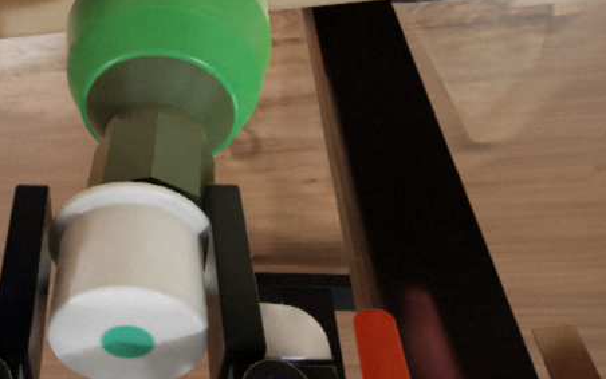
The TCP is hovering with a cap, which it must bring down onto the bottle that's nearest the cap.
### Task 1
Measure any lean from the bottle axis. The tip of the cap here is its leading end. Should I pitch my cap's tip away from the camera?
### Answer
No.
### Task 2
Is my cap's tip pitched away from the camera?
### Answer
Yes.
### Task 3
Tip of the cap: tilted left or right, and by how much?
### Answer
Left by 4°
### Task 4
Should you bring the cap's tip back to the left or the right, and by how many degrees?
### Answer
The right, 4°
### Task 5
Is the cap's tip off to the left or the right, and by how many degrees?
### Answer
The left, 4°
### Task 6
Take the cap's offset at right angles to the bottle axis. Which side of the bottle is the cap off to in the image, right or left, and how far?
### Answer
Left, 3 mm
